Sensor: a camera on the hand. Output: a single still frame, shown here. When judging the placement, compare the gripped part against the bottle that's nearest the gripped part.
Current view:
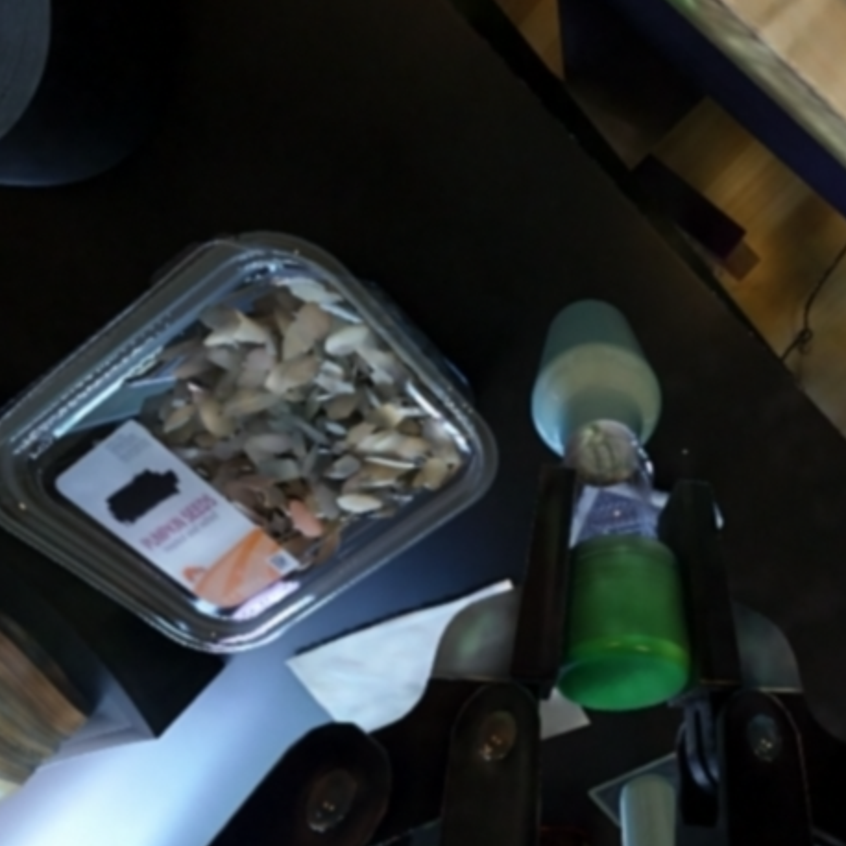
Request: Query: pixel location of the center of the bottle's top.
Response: (610, 527)

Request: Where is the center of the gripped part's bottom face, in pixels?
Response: (617, 570)

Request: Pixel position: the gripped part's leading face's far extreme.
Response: (622, 603)

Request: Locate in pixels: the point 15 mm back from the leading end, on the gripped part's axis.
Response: (620, 648)

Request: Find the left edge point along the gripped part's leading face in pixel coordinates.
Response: (556, 574)

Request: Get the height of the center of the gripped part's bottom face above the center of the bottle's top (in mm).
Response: 7.2

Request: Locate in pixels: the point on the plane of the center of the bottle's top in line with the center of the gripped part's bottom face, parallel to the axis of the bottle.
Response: (614, 546)

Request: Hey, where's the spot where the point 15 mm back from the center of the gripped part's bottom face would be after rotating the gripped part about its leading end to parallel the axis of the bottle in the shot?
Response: (625, 634)

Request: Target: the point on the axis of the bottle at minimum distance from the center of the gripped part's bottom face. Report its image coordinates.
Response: (613, 550)

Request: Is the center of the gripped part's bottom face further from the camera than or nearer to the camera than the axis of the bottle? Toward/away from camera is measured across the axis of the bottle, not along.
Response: further

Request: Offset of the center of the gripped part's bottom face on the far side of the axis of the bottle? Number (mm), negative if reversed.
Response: 5.2

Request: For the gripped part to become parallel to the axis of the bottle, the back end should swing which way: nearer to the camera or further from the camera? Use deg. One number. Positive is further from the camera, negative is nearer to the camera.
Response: -14

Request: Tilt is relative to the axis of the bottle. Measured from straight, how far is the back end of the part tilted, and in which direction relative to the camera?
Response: 14°, away from the camera

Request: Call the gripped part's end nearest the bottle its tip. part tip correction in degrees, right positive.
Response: -4

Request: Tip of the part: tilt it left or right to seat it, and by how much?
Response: Left by 4°
